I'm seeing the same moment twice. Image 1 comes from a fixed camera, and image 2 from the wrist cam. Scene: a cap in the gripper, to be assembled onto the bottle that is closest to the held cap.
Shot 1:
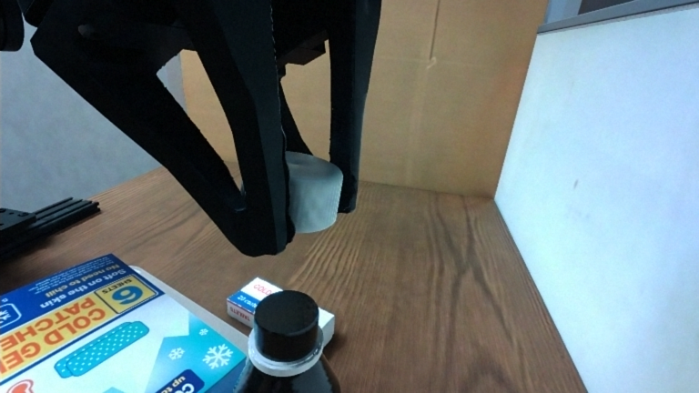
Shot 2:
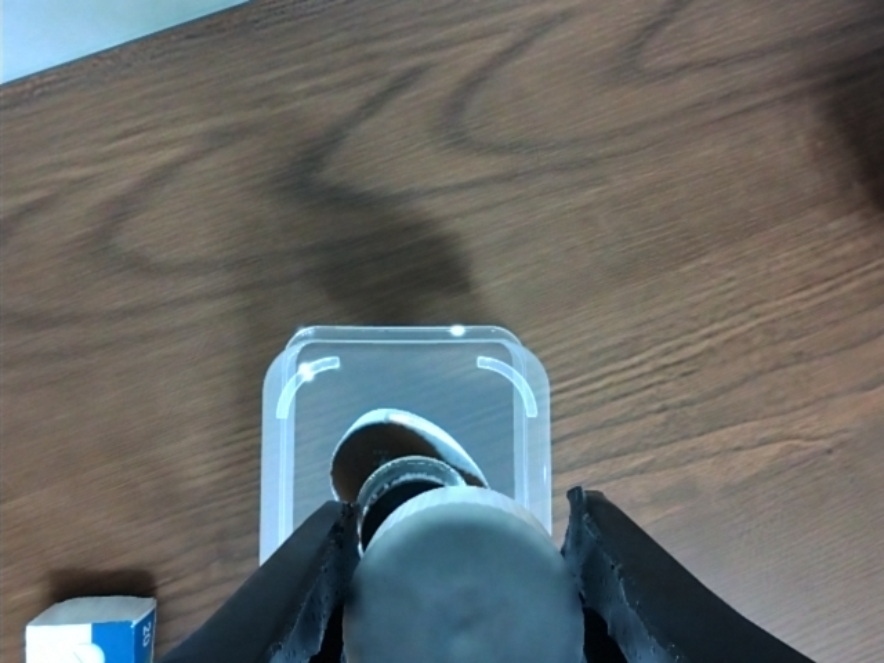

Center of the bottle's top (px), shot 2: (417, 537)
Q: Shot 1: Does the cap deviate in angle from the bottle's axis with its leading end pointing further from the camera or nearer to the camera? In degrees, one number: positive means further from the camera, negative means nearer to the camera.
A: -1
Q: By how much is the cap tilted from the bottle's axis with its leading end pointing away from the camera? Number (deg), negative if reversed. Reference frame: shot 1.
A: -1
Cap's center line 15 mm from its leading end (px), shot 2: (462, 629)
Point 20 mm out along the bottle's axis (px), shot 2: (419, 567)
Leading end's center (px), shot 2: (462, 592)
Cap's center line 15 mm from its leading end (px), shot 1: (295, 165)
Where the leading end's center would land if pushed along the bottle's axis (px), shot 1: (286, 323)
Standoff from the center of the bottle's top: 0.0462 m
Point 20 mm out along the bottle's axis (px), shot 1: (287, 266)
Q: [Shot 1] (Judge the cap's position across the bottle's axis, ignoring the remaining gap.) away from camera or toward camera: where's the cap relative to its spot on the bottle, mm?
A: toward camera, 7.2 mm
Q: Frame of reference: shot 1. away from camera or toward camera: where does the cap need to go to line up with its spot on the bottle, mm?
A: away from camera, 7.2 mm
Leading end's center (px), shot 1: (288, 210)
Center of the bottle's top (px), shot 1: (286, 309)
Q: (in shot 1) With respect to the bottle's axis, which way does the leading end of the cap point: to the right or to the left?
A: Left
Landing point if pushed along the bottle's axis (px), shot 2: (441, 514)
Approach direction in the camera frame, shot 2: [-0.06, 0.05, 1.00]
